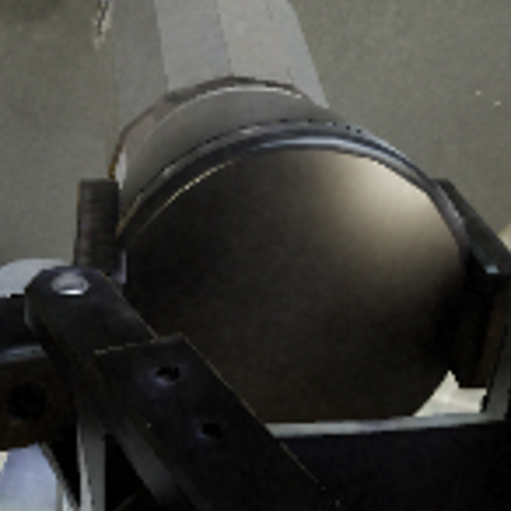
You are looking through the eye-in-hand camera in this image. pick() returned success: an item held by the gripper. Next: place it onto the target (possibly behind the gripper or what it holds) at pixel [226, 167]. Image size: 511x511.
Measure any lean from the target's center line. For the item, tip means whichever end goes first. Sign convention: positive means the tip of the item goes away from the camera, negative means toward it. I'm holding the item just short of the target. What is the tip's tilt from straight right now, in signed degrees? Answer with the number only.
26
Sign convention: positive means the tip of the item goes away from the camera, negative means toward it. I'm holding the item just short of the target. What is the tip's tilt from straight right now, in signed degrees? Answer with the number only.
26
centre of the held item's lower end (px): [244, 206]
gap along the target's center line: 12.2 mm
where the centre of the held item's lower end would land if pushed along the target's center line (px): [235, 165]
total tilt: 26°
